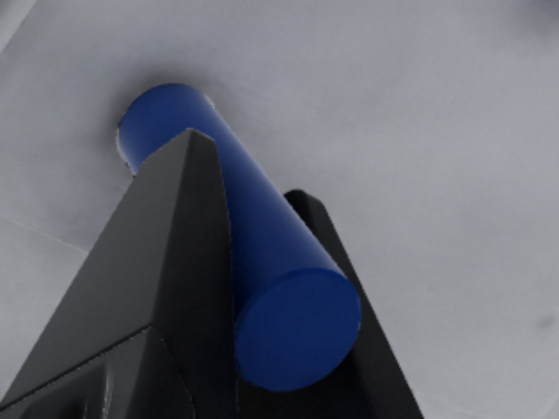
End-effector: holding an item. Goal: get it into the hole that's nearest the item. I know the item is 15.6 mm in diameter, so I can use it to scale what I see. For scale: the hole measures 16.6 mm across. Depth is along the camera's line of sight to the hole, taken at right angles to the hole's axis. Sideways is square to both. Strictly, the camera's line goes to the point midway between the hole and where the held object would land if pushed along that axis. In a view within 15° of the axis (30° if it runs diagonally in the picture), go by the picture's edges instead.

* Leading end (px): (166, 128)
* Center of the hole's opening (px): (168, 132)
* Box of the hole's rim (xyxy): [117, 86, 218, 178]
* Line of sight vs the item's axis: 32°
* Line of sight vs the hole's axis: 35°
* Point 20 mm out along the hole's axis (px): (206, 207)
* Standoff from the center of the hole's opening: 3.3 mm
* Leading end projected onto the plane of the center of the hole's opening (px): (161, 117)
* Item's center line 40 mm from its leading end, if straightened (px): (256, 305)
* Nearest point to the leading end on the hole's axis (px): (174, 143)
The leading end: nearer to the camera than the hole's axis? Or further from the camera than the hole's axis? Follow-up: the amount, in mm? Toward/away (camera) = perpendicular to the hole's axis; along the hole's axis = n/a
Nearer, 3.2 mm
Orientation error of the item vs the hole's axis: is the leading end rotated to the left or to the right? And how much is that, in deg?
Left, 3°
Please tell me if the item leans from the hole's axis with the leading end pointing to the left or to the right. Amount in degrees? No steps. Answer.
Left, 3°
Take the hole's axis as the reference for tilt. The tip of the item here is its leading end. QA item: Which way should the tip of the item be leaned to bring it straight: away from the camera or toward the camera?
The tip should be leaned 3° toward the camera.
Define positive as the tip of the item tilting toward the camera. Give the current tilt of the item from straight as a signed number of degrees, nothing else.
-3
